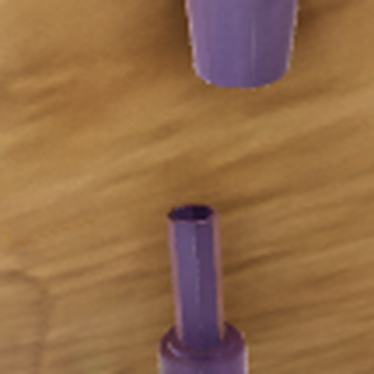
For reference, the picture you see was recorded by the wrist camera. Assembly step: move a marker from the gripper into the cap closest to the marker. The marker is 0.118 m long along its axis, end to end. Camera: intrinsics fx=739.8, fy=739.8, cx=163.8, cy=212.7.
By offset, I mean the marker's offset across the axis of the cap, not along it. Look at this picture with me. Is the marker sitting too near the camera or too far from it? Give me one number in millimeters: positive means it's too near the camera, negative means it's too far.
+5.5 mm
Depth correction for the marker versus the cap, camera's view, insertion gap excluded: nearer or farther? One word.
farther
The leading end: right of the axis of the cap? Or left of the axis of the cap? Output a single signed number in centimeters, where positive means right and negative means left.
-0.88
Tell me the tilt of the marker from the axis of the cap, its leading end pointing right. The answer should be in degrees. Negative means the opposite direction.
-1
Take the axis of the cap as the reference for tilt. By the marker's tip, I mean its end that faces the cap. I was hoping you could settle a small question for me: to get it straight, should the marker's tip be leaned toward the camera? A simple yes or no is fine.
Yes
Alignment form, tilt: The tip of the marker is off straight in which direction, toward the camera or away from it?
The tip is off straight by 13° away from the camera.
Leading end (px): [192, 213]
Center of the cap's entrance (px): [242, 66]
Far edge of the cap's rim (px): [240, 48]
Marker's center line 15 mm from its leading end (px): [197, 288]
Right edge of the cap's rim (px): [285, 65]
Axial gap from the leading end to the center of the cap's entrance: 2.48 cm
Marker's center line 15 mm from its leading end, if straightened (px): [196, 277]
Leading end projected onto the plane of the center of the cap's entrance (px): [185, 85]
